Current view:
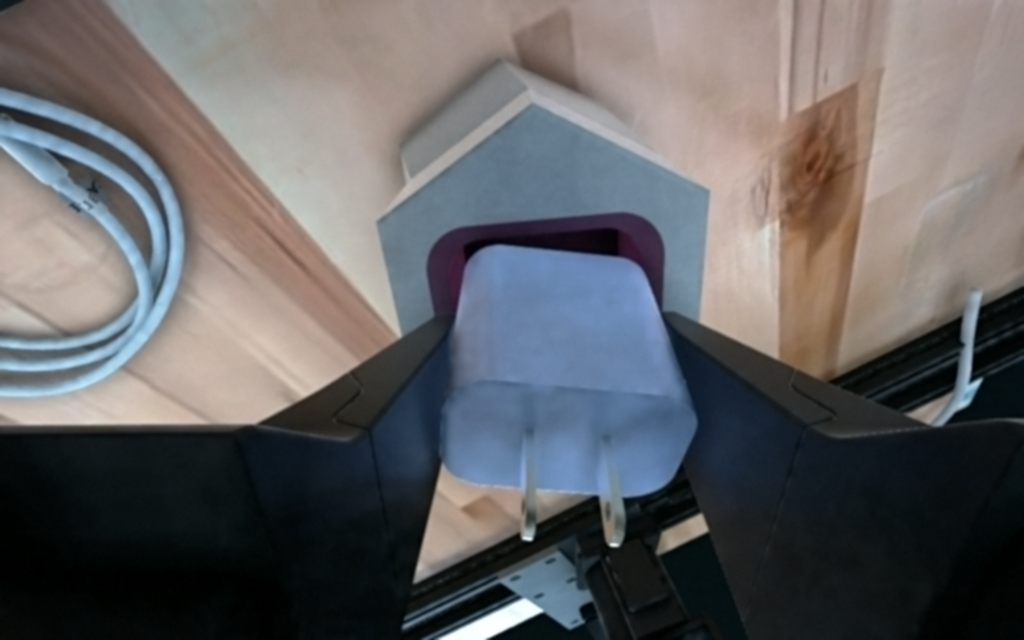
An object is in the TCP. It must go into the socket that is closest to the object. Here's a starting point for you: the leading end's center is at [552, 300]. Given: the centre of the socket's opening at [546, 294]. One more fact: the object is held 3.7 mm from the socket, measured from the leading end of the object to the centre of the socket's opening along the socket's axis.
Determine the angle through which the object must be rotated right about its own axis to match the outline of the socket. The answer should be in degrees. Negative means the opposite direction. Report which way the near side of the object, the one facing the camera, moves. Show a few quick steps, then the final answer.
Across its leading end, its midline runs from [463, 291] to [639, 309]
Matched to the socket, that would run from [464, 307] to [642, 293]
So it's rolled about 12° right
Final answer: -12
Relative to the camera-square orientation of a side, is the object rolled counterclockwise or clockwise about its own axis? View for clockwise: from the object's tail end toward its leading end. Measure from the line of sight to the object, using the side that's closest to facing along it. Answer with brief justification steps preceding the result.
Across its leading end, its midline runs from [463, 291] to [639, 309]
Square to the camera, that would run from [464, 308] to [642, 292]
So it's rolled about 13° clockwise
Final answer: Clockwise
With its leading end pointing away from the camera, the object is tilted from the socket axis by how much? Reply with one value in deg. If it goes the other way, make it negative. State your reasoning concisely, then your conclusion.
If it were straight, the object would be seen about 26° from end-on
It's seen about 35° from end-on
Its tail end leans 35 - 26 = 9° away from the camera, so its leading end points toward the camera
Final answer: -9
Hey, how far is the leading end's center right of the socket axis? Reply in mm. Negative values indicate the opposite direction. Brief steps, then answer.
Leading end at [552, 300], socket at [546, 294]
Gap along the axis ≈ 3.7 mm
Pushed straight in, it lands at [551, 293]
Its miss has a component of 4.7 px right
Scale that way ≈ 4.16 px/mm
Offset = 4.7 / 4.16 = 1.1 mm
Final answer: +1.1
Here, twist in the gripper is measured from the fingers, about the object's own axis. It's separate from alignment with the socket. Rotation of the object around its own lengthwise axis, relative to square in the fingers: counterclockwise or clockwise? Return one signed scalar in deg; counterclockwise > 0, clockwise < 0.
-7
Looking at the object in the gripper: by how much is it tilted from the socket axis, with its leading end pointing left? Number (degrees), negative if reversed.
-2
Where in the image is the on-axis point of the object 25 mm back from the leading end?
[558, 372]
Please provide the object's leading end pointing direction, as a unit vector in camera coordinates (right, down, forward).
[0.01, -0.60, 0.80]
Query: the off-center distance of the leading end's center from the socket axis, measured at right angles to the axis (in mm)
1.1
